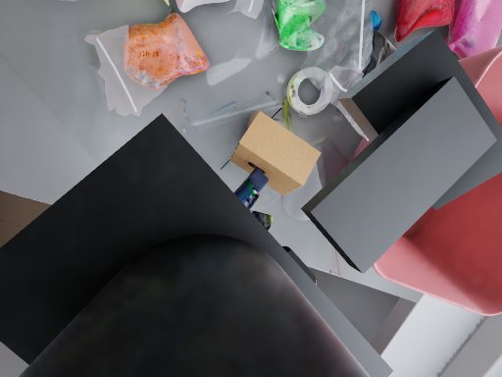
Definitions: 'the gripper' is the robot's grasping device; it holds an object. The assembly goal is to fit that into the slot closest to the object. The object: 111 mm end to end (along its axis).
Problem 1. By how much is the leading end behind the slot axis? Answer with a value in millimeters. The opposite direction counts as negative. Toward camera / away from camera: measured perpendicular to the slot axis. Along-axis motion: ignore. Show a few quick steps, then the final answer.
Leading end at x=262, y=174, slot at x=256, y=168
Gap along the axis ≈ 2.5 mm
Pushed straight in, it lands at x=264, y=171
Its miss has a component of 1.0 px toward the viewer
Scale that way ≈ 0.5 px/mm
Offset = 1.0 / 0.5 = 2.0 mm
So: -2.0
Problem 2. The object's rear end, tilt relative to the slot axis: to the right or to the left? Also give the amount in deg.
9° left
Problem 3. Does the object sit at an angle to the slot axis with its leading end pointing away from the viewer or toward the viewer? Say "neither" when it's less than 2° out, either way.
Away
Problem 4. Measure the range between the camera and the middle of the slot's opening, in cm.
20.0 cm
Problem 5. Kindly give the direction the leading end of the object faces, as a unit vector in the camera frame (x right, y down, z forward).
[0.59, -0.66, 0.47]
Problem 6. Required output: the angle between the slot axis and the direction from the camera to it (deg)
67
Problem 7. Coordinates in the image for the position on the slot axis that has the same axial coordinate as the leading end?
x=255, y=170
